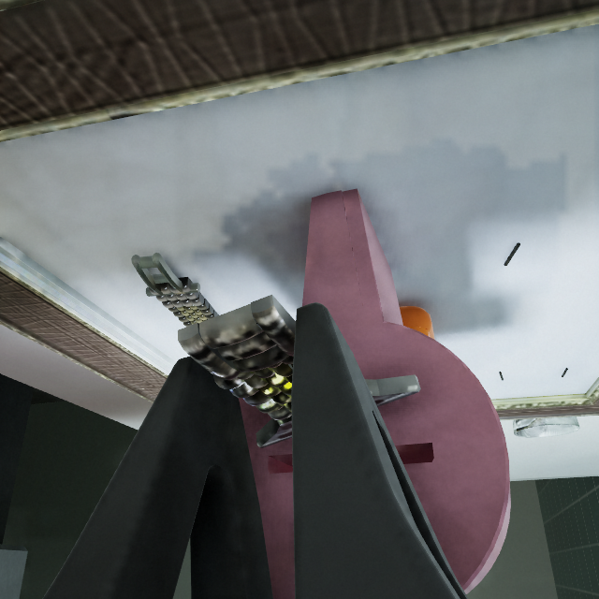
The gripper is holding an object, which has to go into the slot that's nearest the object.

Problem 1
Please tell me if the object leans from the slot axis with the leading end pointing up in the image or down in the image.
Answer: down
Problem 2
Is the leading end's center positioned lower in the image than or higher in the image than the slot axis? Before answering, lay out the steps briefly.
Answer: Leading end at [335, 415], slot at [347, 458]
Gap along the axis ≈ 11.5 mm
Pushed straight in, it lands at [351, 428]
Its miss has a component of 29.5 px up in the image
Scale that way ≈ 5.23 px/mm
Offset = 29.5 / 5.23 = 5.6 mm
=> higher
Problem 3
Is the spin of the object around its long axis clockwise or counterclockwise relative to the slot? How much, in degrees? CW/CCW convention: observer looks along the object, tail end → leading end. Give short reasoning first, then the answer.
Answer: Across its leading end, its midline runs from [260, 442] to [419, 384]
Matched to the slot, that would run from [260, 426] to [422, 401]
So it's rolled about 11° counterclockwise
=> 11° counterclockwise
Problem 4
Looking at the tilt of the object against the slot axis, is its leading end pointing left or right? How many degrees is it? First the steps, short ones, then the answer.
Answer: Leading end at [335, 415]
30 mm back along its center line: [240, 353]
If it were straight, that would be at [273, 361]
The difference has a component of 35.2 px left
At about 6.9 px/mm, that's 35.2 / 6.9 = 5.1 mm
Its tail end leans asin(5.1 / 30) = 10° that way, so its leading end points right
=> 10° right
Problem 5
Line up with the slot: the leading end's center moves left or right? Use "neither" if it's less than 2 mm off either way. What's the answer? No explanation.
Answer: neither
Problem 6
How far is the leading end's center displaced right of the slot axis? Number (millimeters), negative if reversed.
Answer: 1.2
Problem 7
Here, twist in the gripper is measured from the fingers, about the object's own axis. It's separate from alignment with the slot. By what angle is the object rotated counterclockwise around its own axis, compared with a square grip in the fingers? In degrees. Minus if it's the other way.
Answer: 1
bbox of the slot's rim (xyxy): [268, 442, 433, 472]
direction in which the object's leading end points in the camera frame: [0.48, 0.44, 0.76]
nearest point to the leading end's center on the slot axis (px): [330, 447]
